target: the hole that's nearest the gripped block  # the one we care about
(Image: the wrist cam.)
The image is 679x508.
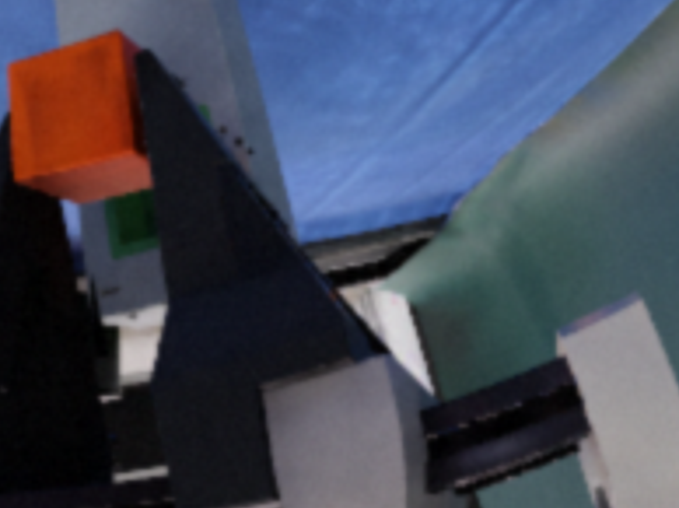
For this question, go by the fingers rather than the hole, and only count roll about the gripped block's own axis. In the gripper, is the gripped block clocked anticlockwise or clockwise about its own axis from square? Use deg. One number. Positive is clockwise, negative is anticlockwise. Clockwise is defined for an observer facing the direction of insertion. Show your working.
Across its leading end, its midline runs from (115, 85) to (129, 193)
Square in the fingers, that would run from (111, 86) to (134, 192)
So it's rolled about 5° clockwise
Answer: 5
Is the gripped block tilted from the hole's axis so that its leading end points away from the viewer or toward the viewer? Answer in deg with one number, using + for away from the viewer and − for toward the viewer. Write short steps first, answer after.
If it were straight, the gripped block would be seen about 35° from end-on
It's seen about 30° from end-on
Its back end leans 35 - 30 = 5° toward the viewer, so its leading end points away from the viewer
Answer: 5
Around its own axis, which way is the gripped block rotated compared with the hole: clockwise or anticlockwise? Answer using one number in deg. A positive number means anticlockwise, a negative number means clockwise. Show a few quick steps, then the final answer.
Across its leading end, its midline runs from (115, 85) to (129, 193)
Matched to the hole, that would run from (113, 85) to (132, 192)
So it's rolled about 3° clockwise
Answer: -3
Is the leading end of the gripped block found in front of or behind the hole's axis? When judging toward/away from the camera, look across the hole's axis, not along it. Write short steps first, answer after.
Leading end at (122, 138), hole at (160, 182)
Gap along the axis ≈ 27.5 mm
Pushed straight in, it lands at (180, 168)
Its miss has a component of 11.8 px toward the viewer
Scale that way ≈ 3.54 px/mm
Offset = 11.8 / 3.54 = 3.3 mm
Answer: in front
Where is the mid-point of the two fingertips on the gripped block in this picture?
(94, 115)
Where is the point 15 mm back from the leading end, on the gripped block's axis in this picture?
(89, 119)
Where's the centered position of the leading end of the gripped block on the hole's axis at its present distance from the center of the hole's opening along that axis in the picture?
(99, 154)
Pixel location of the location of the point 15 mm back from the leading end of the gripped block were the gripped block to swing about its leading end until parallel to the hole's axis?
(84, 117)
